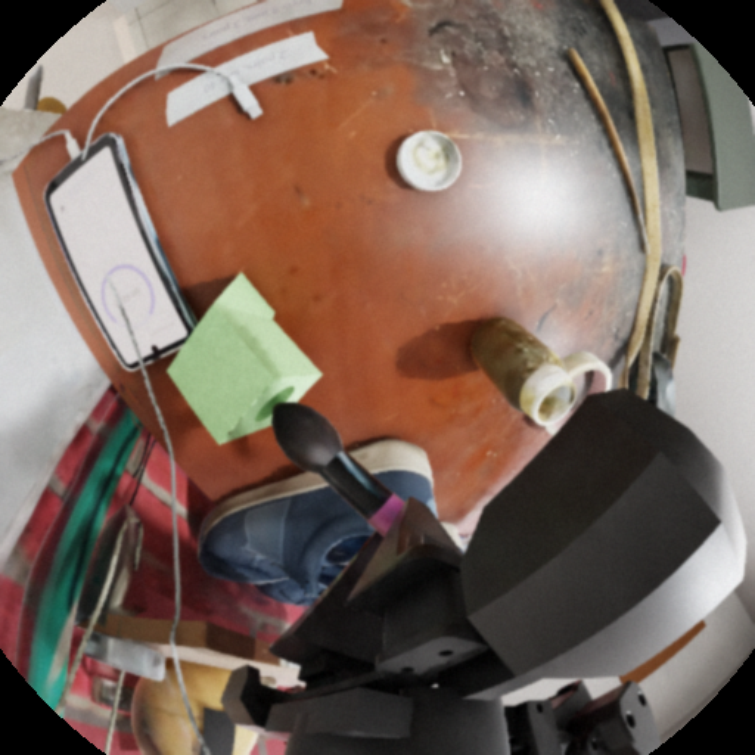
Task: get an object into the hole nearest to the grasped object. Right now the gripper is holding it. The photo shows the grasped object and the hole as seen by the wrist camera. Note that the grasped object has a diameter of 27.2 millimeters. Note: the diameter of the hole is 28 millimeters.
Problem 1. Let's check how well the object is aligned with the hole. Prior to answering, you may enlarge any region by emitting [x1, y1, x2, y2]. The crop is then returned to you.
[220, 340, 440, 560]
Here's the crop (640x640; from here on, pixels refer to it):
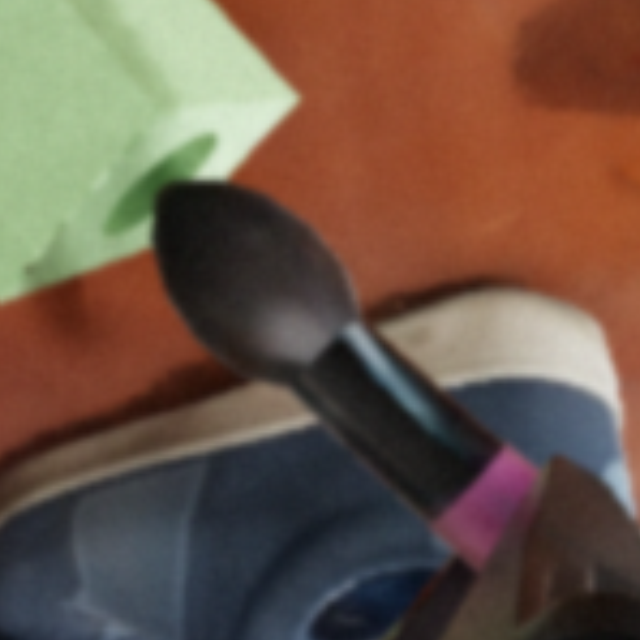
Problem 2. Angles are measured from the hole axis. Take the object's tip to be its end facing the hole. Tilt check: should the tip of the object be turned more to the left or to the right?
right
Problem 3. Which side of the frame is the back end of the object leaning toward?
Right
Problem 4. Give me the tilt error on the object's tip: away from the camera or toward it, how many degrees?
Away from the camera, 8°
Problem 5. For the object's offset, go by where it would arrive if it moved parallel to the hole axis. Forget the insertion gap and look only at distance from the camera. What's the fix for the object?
Move it away from the camera.
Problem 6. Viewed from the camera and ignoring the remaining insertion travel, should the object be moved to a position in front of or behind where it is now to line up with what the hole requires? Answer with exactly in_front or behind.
behind
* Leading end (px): (166, 191)
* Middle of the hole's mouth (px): (161, 185)
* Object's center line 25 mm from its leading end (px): (265, 293)
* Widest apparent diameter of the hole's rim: 151 px
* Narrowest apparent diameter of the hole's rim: 37 px
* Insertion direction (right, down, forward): [-0.69, -0.72, 0.09]
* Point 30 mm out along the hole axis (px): (270, 308)
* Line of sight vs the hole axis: 76 degrees
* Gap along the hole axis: 3.9 mm
